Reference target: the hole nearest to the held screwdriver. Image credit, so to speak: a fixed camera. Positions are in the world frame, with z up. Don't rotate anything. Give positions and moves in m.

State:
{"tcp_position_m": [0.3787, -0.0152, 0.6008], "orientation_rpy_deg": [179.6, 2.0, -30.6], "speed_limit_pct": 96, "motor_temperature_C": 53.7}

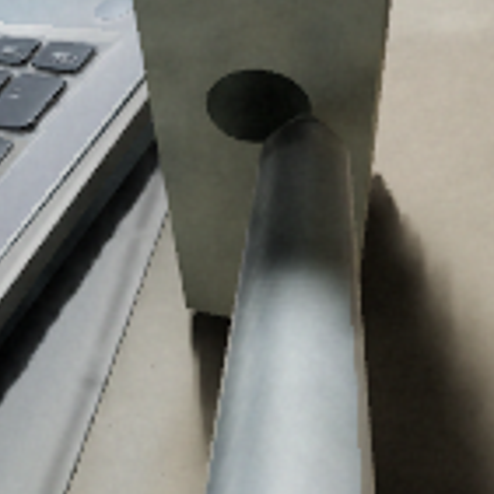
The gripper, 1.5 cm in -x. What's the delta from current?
[-0.0150, 0.0000, 0.0000]
